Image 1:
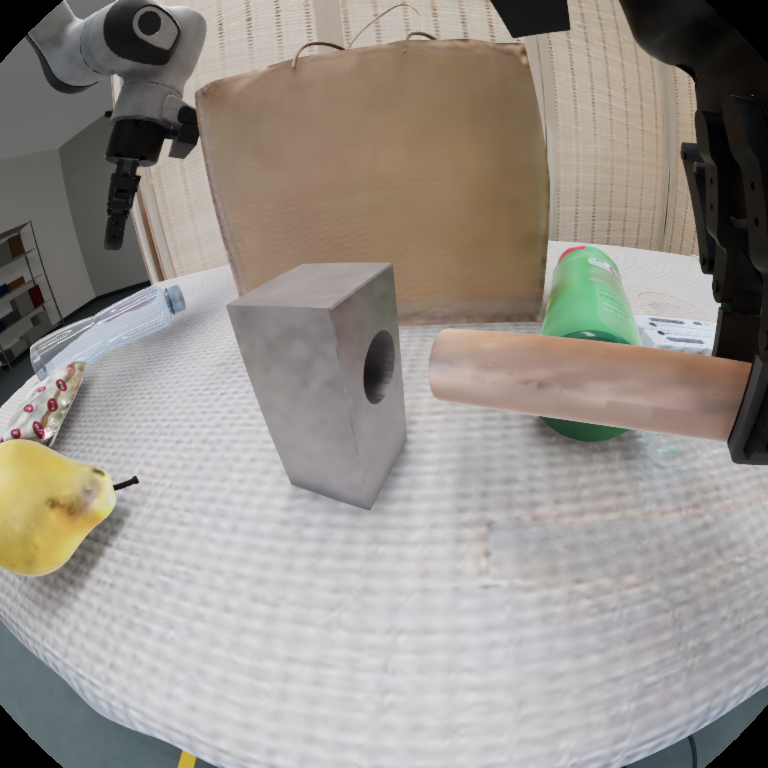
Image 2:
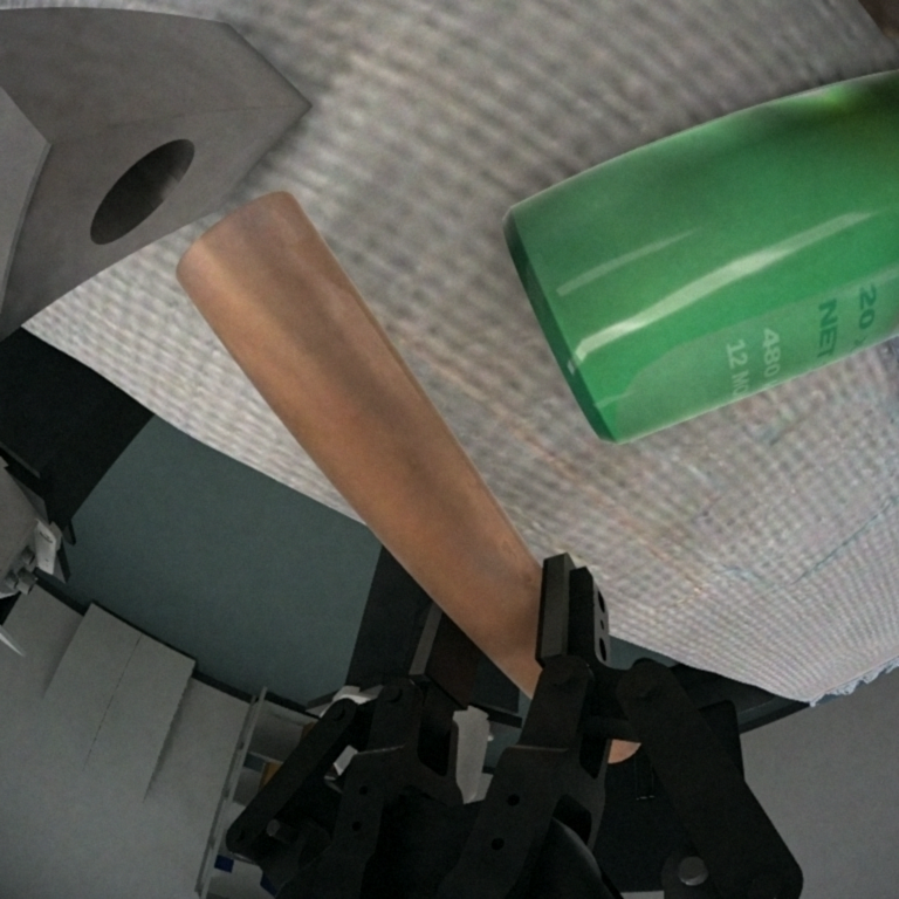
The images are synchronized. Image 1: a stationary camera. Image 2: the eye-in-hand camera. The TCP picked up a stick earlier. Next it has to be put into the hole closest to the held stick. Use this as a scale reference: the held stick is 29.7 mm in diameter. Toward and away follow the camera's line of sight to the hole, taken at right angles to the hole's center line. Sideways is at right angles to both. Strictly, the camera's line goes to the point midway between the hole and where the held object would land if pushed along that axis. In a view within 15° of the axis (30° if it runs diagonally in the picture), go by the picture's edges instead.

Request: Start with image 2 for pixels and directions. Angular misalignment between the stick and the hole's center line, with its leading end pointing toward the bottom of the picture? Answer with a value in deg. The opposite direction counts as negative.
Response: -9
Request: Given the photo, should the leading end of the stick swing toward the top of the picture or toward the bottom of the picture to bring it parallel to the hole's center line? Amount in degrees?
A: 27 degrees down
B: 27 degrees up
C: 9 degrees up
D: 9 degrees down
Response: D
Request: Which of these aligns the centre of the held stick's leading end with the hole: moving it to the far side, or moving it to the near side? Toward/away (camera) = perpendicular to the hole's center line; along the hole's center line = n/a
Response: far side
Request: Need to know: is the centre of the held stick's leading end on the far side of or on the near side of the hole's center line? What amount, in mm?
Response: 4.9 mm to the near side
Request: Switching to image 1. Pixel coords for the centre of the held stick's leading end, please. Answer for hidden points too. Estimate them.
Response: (441, 364)
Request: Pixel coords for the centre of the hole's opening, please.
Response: (380, 367)
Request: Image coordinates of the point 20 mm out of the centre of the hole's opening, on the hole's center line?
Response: (428, 374)
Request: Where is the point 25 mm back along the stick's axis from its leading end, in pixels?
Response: (502, 370)
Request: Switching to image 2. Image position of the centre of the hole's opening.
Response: (143, 192)
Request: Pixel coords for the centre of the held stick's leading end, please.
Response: (230, 230)
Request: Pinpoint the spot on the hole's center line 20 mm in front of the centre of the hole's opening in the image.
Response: (197, 250)
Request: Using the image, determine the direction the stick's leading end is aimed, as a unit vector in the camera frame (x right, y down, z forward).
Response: [-0.51, -0.75, -0.42]
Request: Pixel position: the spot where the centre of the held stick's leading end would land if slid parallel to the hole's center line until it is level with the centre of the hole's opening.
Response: (163, 161)
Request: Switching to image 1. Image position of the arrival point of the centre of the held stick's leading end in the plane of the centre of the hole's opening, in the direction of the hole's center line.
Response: (389, 357)
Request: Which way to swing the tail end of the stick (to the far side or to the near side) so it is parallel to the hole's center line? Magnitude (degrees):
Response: 9 degrees to the far side
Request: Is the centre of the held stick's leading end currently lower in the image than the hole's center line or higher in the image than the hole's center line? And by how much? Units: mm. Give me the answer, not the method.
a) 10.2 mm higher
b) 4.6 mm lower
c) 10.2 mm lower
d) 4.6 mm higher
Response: d
